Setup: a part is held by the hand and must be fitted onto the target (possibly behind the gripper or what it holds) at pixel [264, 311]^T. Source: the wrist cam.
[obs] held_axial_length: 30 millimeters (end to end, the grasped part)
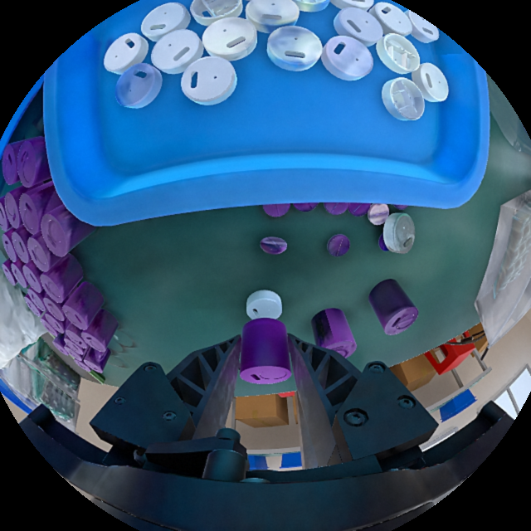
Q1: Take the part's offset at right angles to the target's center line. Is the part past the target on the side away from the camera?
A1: Yes

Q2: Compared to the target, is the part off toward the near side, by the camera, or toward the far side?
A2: Toward the far side, 5 mm.

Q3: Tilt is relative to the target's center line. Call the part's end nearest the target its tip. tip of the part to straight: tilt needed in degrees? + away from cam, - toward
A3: +4°

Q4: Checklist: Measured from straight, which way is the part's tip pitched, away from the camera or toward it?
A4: The tip is pitched 4° toward the camera.
